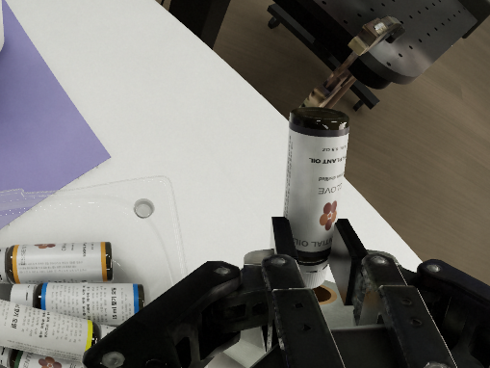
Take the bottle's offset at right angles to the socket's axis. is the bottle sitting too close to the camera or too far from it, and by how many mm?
too close to the camera, 4.8 mm

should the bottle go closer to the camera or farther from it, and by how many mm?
farther from the camera, 4.8 mm

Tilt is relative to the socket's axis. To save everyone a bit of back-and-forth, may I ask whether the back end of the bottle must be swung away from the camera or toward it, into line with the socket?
Away

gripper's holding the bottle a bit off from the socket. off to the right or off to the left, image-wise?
to the left

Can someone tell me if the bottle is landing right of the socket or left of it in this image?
It's landing left of it.

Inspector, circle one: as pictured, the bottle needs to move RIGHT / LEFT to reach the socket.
Right
